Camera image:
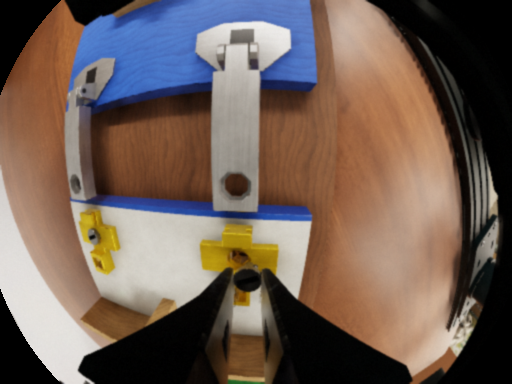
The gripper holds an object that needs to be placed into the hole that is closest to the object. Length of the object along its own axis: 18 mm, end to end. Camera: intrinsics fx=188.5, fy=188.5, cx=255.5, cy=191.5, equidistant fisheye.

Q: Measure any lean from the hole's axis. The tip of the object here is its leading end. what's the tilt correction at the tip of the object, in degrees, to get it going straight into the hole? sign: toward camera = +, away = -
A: +9°
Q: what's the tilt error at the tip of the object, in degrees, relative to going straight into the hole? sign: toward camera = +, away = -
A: -9°
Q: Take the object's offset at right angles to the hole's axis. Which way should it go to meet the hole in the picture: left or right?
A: Left
